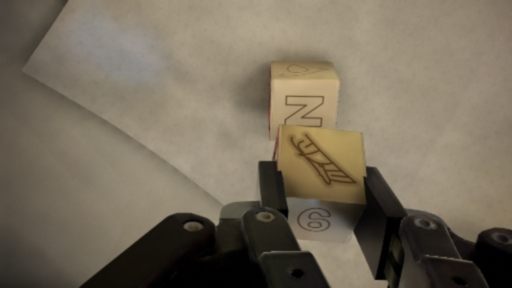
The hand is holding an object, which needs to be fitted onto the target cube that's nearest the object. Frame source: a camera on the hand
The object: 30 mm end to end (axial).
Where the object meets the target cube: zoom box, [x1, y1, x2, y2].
[220, 28, 480, 288]
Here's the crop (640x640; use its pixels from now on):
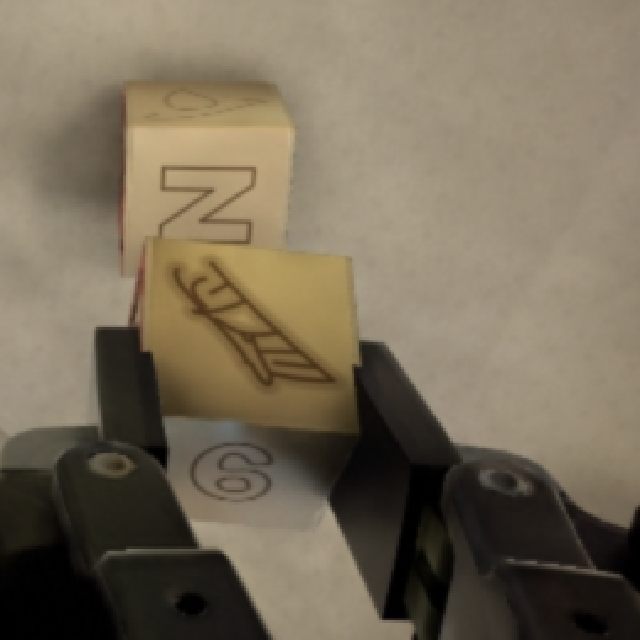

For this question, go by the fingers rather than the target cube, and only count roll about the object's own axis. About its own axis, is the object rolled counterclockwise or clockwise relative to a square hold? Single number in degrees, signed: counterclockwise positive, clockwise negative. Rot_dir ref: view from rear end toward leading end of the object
0.0

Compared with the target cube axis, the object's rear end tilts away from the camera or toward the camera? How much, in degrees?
26.4 degrees away

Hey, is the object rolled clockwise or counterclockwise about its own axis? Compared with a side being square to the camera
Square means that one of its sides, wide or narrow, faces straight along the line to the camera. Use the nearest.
Clockwise

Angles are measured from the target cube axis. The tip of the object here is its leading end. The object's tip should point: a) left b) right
a

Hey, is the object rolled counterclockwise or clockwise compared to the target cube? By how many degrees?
5.0 degrees clockwise

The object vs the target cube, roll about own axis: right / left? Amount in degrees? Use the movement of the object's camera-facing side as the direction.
5.0 degrees right

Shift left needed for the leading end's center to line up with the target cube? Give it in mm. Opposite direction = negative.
0
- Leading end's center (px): (229, 304)
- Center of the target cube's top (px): (206, 205)
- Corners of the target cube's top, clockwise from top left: (125, 123), (297, 127), (282, 282), (120, 279)
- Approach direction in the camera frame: [0.01, -0.43, 0.90]
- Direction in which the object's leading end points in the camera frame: [0.06, -0.80, 0.60]
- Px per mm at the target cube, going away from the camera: 5.2
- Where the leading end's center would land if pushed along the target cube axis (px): (209, 217)
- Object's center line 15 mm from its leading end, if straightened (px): (240, 351)
